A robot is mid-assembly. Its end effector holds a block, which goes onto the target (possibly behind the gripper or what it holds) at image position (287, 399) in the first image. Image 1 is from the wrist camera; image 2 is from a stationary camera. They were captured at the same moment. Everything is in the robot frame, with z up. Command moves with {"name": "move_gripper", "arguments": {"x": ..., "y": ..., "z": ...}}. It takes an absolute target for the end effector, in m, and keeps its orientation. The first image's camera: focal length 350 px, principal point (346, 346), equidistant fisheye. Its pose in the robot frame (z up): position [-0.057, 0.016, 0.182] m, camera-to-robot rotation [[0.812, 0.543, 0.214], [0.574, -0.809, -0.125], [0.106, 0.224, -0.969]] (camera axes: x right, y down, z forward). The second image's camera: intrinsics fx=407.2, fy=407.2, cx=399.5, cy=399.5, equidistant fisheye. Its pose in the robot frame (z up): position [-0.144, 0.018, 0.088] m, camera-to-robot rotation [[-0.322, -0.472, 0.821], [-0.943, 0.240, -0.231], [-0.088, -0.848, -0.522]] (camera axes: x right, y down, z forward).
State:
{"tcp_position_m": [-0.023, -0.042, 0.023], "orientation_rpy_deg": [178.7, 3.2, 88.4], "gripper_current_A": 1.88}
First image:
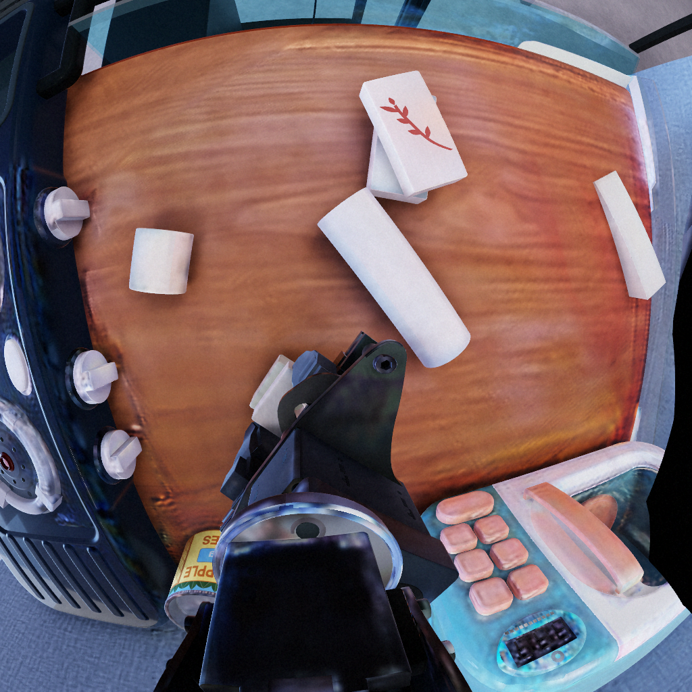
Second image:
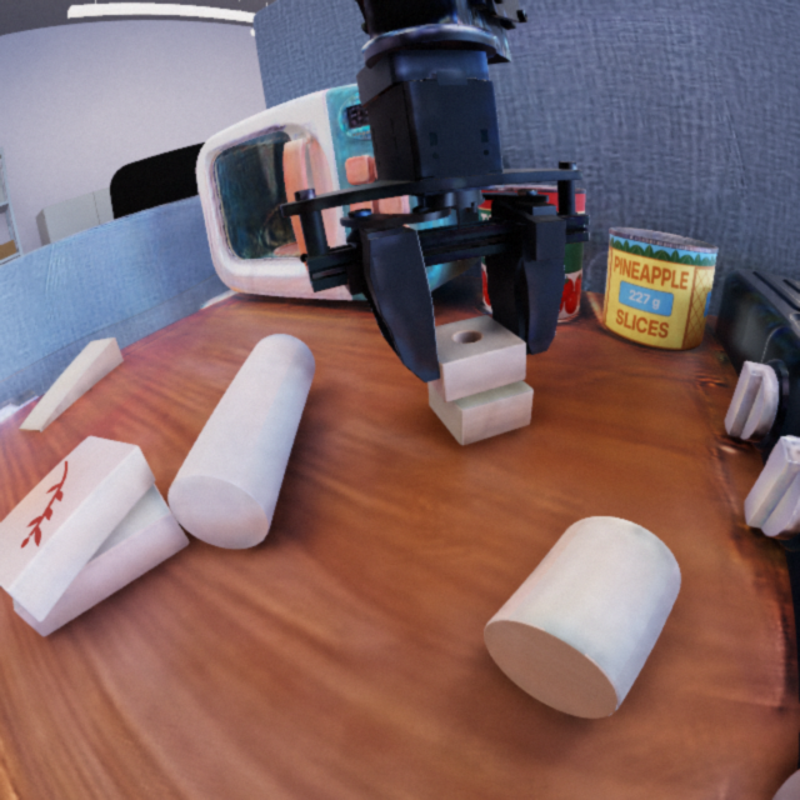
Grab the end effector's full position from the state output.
[-0.023, -0.042, 0.023]
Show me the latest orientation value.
[178.7, 3.2, 88.4]
